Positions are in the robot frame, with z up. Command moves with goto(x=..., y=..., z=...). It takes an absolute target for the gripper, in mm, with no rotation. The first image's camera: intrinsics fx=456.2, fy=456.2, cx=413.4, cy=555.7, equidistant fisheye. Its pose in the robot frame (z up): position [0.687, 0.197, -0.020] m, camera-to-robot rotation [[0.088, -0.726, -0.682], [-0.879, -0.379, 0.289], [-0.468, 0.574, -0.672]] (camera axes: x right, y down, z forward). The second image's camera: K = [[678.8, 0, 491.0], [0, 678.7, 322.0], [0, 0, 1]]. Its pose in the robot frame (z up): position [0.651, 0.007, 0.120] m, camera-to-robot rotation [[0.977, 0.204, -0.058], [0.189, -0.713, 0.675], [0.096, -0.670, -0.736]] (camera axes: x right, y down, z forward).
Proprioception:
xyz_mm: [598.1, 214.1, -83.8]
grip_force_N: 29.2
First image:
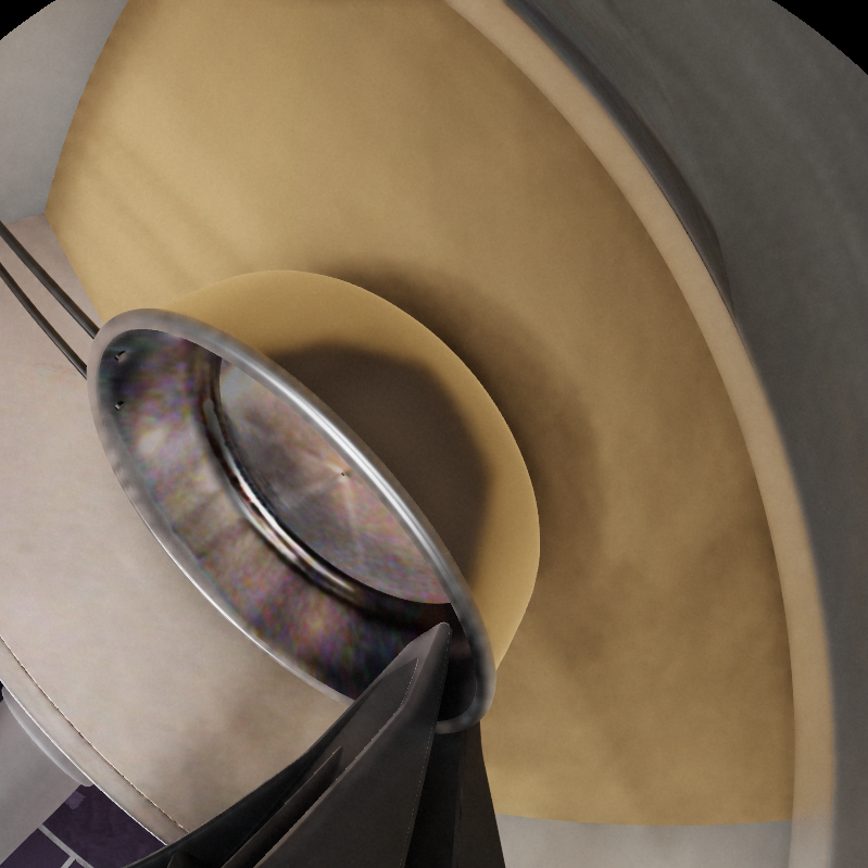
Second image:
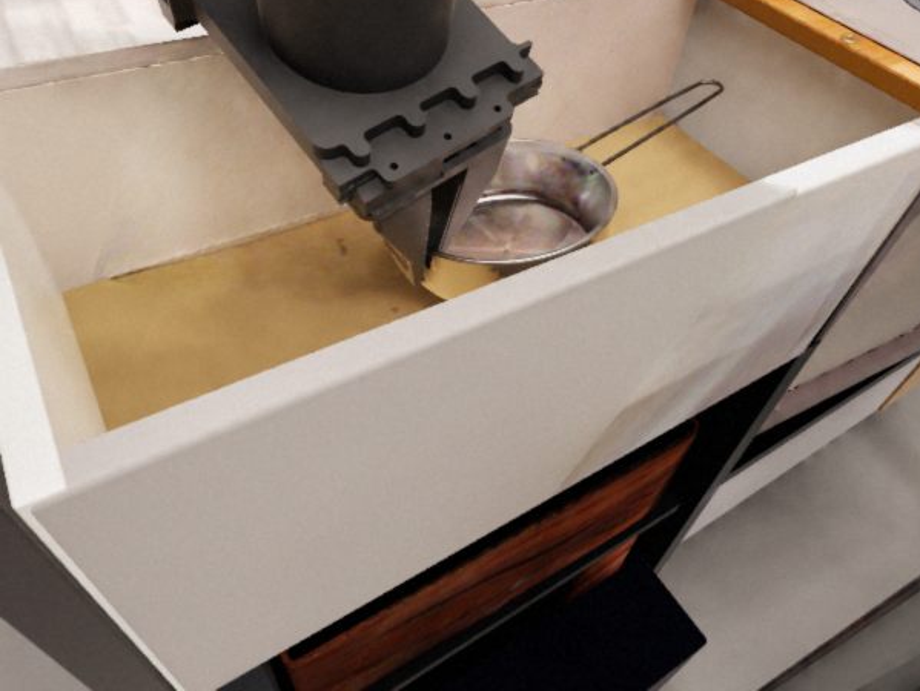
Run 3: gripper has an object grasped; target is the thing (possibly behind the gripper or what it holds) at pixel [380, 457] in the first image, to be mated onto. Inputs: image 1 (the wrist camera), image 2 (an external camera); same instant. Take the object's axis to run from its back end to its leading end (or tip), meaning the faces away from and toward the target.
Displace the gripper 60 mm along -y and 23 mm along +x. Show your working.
Now at [598.1, 214.1, -83.8]
Move by [23.0, -60.0, 0.0]
x: 598.1 + 23.0 = 621.1
y: 214.1 - 60.0 = 154.1
z: -83.8 + 0.0 = -83.8
Final answer: goto(x=621.1, y=154.1, z=-83.8)
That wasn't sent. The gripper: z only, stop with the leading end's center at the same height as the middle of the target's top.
goto(x=598.1, y=214.1, z=-95.7)
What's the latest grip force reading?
29.2 N
